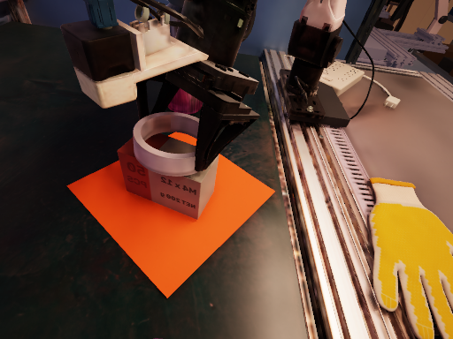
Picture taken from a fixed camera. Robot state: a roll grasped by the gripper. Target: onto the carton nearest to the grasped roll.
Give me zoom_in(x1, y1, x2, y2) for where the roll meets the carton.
zoom_in(60, 60, 280, 280)
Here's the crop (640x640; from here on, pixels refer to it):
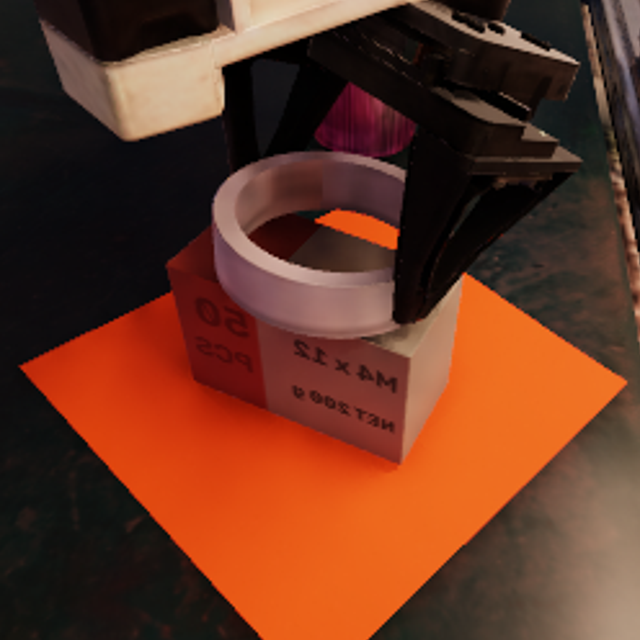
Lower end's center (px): [333, 262]
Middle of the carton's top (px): [319, 268]
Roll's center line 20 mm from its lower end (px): [336, 220]
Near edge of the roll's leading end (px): [337, 339]
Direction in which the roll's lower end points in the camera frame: [-0.19, 0.73, 0.65]
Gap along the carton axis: 0.6 cm
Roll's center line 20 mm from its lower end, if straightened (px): [333, 221]
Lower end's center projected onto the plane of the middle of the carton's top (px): [333, 273]

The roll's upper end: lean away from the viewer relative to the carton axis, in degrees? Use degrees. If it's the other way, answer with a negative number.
3

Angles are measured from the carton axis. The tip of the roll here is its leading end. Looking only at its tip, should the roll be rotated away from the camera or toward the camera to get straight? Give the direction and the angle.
Away from the camera, 3°

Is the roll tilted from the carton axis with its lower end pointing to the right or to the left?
Left

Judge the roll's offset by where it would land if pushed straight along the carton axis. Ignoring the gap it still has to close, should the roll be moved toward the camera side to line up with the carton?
No
